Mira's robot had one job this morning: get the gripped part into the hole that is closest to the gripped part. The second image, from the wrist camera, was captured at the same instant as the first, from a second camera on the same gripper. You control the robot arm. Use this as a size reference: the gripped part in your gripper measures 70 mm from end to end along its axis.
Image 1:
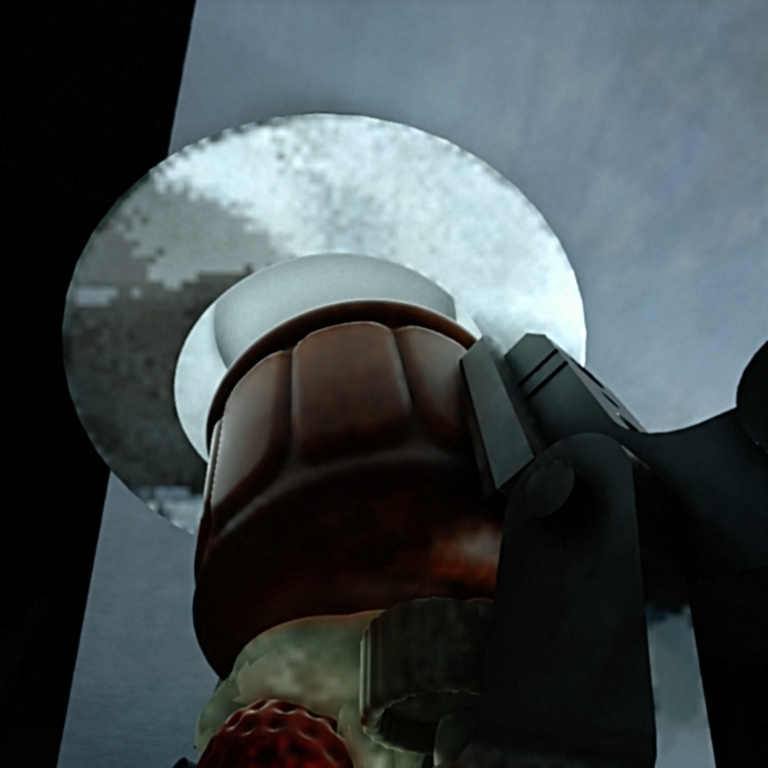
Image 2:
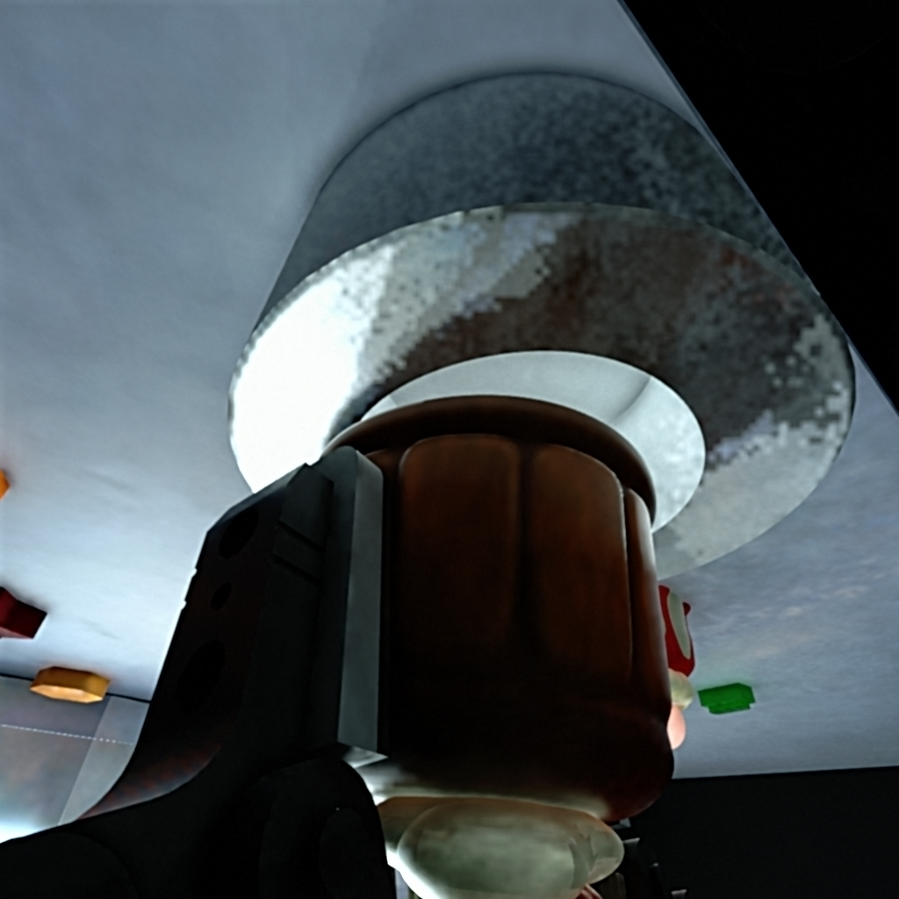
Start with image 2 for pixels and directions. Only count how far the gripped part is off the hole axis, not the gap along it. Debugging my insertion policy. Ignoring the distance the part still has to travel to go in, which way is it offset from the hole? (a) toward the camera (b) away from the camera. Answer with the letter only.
b
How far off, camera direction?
2 mm too far from the camera.
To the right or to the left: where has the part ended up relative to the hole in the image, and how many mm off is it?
To the left, 7 mm
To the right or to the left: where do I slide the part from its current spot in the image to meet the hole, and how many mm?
To the right, 7 mm
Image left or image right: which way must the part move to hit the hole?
Image right
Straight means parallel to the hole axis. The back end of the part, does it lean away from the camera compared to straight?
Yes
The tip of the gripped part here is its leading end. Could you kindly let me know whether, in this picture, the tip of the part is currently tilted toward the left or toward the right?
The tip is tilted toward the right.
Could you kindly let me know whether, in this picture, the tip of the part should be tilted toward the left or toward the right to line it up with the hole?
The tip should be tilted toward the left.
